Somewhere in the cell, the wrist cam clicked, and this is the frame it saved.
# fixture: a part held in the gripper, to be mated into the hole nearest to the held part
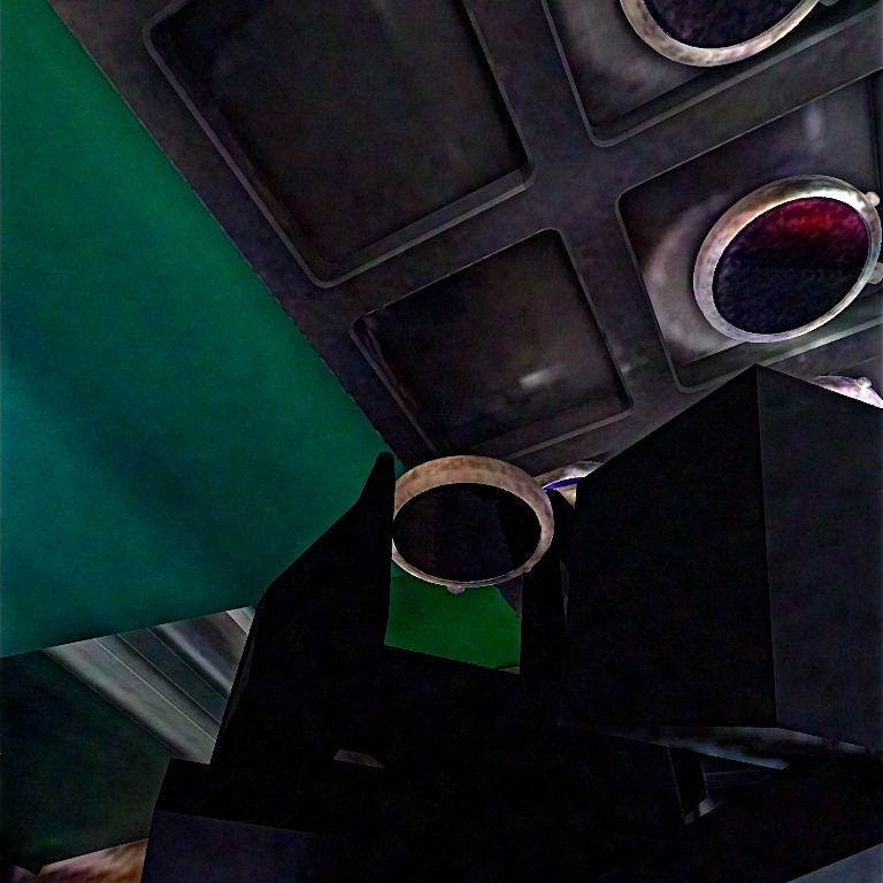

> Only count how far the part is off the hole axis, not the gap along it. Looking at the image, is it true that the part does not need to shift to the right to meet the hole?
No
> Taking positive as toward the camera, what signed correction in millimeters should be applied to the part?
+21 mm
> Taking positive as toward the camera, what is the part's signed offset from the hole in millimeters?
-21 mm
